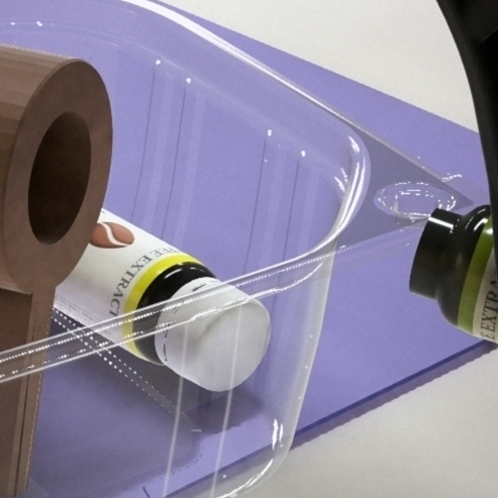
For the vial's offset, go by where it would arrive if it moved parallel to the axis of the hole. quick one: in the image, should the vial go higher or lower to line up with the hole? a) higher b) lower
b

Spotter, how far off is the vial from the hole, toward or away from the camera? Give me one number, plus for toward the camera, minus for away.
+2 mm

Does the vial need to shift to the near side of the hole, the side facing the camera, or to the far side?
far

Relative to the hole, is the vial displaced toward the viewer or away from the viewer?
Toward the viewer

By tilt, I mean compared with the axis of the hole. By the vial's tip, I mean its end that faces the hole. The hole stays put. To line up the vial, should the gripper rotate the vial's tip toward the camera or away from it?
Rotate the tip 7.1° away from the camera.

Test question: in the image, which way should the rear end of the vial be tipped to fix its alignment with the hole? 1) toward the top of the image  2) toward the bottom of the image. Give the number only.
1

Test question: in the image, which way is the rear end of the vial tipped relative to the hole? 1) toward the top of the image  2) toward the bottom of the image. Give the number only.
2
